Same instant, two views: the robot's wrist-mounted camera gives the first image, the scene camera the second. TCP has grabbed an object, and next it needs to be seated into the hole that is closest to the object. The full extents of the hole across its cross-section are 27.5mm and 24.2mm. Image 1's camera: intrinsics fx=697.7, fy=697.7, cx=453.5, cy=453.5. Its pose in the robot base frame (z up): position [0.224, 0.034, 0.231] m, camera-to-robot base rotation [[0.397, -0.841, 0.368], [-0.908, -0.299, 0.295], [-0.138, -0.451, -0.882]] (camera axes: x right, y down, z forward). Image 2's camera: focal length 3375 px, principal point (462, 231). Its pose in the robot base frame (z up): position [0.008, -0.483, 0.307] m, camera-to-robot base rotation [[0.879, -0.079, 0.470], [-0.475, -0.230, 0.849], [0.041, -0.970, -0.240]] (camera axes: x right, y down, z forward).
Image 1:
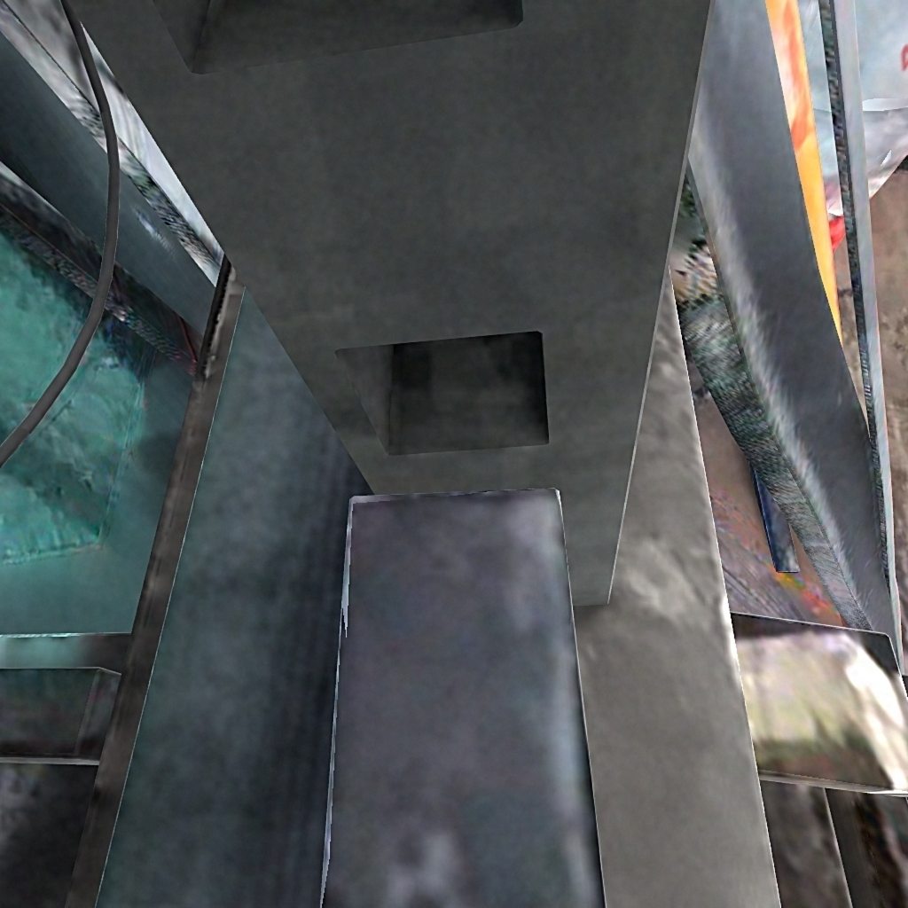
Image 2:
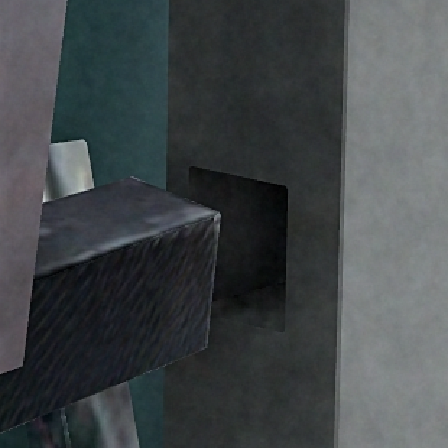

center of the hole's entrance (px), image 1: (453, 402)
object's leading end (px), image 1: (452, 526)
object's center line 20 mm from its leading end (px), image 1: (455, 705)
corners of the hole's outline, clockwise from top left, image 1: (333, 349), (542, 330), (549, 444), (388, 455)
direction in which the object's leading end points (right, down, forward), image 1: [-0.02, -0.92, 0.40]
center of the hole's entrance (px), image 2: (236, 248)
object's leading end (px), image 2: (171, 261)
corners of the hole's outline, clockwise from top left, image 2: (188, 165), (287, 186), (284, 333), (186, 309)
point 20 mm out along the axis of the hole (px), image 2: (162, 267)
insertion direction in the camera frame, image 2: [0.61, -0.16, 0.77]
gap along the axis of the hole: 18 mm
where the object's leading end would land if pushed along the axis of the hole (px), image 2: (236, 245)
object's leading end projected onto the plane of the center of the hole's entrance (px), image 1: (452, 399)
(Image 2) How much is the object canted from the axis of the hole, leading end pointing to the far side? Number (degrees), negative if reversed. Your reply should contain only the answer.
-1
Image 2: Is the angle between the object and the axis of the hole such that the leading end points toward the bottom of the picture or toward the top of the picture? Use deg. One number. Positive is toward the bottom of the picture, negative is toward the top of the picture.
-4
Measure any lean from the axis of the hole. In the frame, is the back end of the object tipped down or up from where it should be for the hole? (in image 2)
down
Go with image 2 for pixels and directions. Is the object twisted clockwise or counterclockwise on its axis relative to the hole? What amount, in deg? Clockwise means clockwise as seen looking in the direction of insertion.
10° clockwise
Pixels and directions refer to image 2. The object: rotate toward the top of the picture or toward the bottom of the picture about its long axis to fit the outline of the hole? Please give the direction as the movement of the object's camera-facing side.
up
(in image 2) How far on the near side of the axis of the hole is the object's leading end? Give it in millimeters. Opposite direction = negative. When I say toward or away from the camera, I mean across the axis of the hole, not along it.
0
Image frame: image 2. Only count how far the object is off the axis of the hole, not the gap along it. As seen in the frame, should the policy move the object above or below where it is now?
Below
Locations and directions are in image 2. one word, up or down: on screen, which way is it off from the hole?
up
